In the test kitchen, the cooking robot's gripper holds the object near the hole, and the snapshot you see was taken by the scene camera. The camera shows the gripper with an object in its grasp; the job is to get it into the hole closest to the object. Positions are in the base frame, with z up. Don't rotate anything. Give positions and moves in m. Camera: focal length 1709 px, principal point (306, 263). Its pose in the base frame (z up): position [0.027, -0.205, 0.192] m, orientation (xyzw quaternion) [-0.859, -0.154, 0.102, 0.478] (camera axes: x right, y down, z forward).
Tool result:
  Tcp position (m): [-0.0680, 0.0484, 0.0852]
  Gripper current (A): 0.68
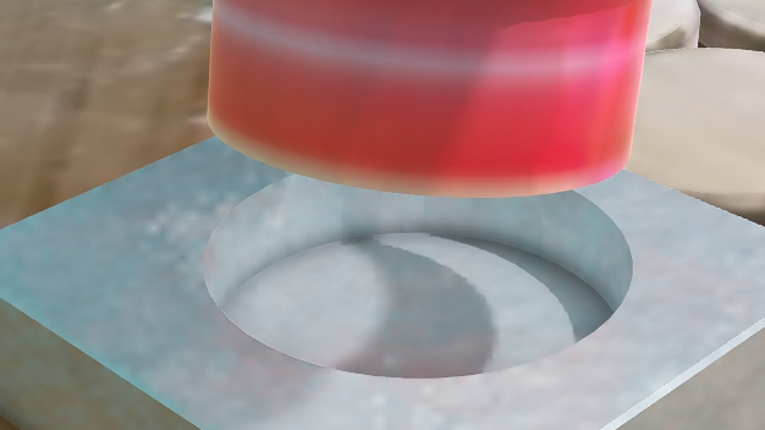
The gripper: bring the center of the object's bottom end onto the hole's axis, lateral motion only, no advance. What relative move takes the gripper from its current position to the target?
[-0.0004, 0.0009, 0.0000]
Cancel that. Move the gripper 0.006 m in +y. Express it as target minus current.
[0.0000, 0.0060, 0.0000]
